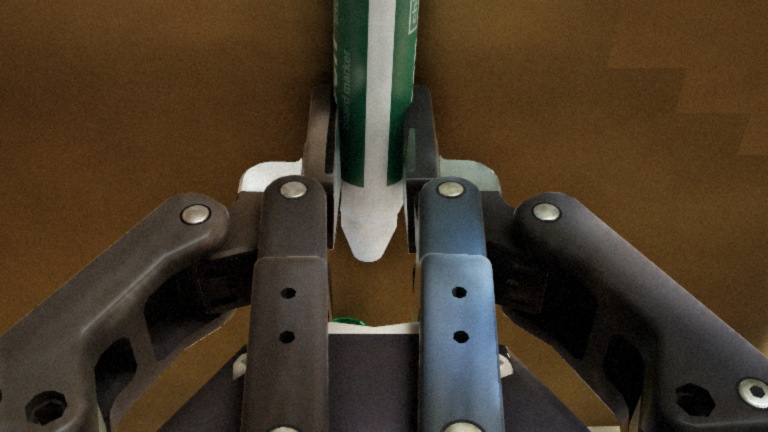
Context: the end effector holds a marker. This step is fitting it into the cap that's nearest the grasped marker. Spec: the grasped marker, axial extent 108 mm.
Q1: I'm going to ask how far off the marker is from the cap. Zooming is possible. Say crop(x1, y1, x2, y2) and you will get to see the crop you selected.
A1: crop(140, 42, 530, 432)
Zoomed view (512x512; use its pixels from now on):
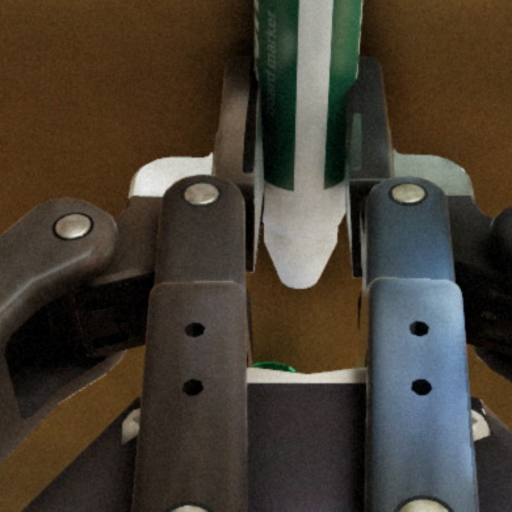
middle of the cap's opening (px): [268, 387]
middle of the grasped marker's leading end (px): [299, 275]
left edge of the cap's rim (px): [234, 387]
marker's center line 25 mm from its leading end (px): [302, 176]
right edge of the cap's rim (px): [301, 387]
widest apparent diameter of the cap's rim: 67 px
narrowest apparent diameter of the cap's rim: 50 px
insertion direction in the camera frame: [-0.03, 0.78, 0.63]
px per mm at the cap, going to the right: 4.6
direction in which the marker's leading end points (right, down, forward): [-0.04, 0.77, 0.64]
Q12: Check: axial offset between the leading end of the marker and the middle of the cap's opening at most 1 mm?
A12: no
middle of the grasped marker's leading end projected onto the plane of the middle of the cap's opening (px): [296, 380]
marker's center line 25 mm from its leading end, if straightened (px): [301, 175]
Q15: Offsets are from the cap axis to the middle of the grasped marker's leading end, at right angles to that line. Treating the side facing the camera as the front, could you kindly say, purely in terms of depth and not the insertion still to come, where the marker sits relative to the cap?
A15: Behind it
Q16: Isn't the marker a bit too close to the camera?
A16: No
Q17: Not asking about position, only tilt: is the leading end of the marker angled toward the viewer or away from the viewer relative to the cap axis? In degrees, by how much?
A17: 1° away
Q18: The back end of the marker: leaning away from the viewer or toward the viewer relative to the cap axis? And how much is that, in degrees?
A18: 1° toward
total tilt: 1°
